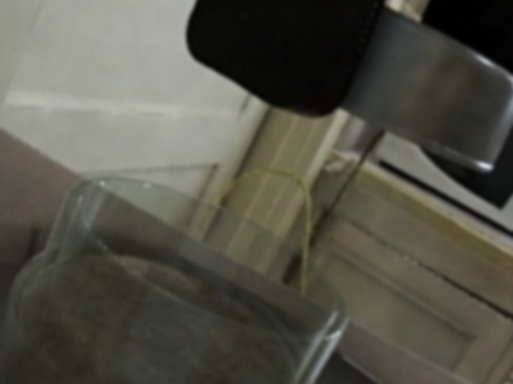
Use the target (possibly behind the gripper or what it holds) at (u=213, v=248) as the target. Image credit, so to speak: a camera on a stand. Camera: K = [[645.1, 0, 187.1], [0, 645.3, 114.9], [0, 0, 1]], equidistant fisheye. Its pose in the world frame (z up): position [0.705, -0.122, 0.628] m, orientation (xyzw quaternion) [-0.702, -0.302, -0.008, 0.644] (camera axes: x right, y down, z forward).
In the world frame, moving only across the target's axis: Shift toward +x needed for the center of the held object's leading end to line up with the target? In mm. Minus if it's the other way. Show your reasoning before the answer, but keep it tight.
Move to the right ≈ -8.6 mm, along [0.98, 0.21, 0.00]
Move further from the camera ≈ -18.4 mm, along [-0.21, 0.98, 0.00]
x: -8.6 × 0.98 + -18.4 × -0.21 = -4.6 mm
Answer: -4.6
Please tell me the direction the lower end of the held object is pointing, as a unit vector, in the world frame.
[-0.01, 0.02, -1.00]
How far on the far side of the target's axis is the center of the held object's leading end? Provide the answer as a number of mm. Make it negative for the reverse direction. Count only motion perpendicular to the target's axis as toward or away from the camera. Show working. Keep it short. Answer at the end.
Lower end at (353, 103), target at (213, 248)
Gap along the axis ≈ 23.0 mm
Pushed straight on, it lands at (286, 239)
Its miss has a component of 40.0 px further from the camera
Scale that way ≈ 2.17 px/mm
Offset = 40.0 / 2.17 = 18.4 mm
Answer: 18.4
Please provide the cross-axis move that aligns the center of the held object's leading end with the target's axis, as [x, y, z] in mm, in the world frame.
[-4.5, -19.8, 0.0]
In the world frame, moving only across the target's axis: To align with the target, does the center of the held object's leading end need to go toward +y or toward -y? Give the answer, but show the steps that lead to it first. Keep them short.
Move to the right ≈ -8.6 mm, along [0.98, 0.21, 0.00]
Move further from the camera ≈ -18.4 mm, along [-0.21, 0.98, 0.00]
y: -8.6 × 0.21 + -18.4 × 0.98 = -19.8 mm
Answer: -y
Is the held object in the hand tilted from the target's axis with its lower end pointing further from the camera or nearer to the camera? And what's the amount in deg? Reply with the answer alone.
1° further
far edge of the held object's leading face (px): (352, 93)
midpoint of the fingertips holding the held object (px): (351, 130)
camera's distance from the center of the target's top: 8.2 cm
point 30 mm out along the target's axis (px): (316, 27)
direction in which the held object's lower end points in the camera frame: [-0.40, 0.90, 0.19]
